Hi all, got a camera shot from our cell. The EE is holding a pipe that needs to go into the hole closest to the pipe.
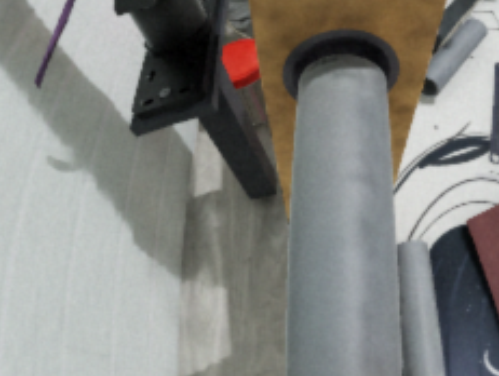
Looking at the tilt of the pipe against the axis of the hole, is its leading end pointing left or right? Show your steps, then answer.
Leading end at (342, 84)
50 mm back along its center line: (342, 234)
If it were straight, that would be at (360, 230)
The difference has a component of 18.5 px left
At about 4.07 px/mm, that's 18.5 / 4.07 = 4.5 mm
Its rear end leans asin(4.5 / 50) = 5° that way, so its leading end points right
So: right
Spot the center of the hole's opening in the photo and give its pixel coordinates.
(341, 74)
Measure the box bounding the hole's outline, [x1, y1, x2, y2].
[291, 36, 390, 106]
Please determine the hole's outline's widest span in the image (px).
99 px
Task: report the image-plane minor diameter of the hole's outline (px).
69 px
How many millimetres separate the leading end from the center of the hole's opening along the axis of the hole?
4.8 mm
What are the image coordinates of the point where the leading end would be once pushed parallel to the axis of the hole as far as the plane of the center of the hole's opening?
(341, 74)
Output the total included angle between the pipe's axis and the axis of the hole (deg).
5°
